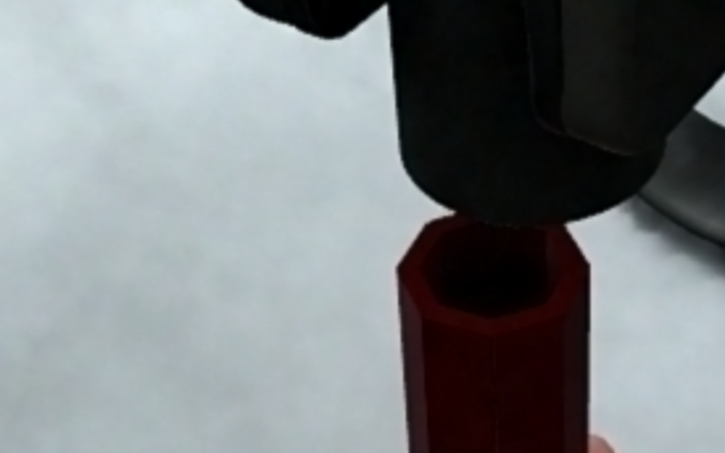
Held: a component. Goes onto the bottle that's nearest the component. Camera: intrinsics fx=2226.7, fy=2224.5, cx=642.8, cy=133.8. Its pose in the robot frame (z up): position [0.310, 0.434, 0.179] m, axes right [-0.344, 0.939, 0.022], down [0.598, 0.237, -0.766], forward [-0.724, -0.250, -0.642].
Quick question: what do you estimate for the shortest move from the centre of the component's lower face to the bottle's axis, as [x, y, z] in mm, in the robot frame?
[1.7, -2.2, 0.0]

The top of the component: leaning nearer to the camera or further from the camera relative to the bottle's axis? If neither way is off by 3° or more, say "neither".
neither

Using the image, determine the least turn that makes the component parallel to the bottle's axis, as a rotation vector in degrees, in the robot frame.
[-1, 1, 0]

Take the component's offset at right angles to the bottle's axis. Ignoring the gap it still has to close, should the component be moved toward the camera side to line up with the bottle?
Yes

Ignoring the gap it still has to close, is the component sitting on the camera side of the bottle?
No

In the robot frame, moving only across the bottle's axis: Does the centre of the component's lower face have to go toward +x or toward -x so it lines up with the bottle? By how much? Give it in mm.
2 mm +x

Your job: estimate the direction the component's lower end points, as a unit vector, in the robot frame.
[0.01, 0.02, -1.00]

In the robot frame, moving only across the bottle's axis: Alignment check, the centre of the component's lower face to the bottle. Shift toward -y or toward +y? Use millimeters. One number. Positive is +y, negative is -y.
-2

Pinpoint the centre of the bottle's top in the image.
(493, 267)

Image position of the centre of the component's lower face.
(533, 142)

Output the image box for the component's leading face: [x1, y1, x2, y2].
[399, 62, 665, 230]

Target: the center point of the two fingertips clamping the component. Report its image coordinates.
(518, 1)

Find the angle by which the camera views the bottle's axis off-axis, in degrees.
46.6

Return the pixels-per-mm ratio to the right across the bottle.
15.2

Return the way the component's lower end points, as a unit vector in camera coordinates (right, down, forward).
[0.00, 0.78, 0.63]

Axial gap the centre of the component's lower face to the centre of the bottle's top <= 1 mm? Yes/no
No

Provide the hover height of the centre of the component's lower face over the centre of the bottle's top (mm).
10

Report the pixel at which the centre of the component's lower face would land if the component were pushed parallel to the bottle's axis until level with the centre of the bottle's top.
(534, 259)
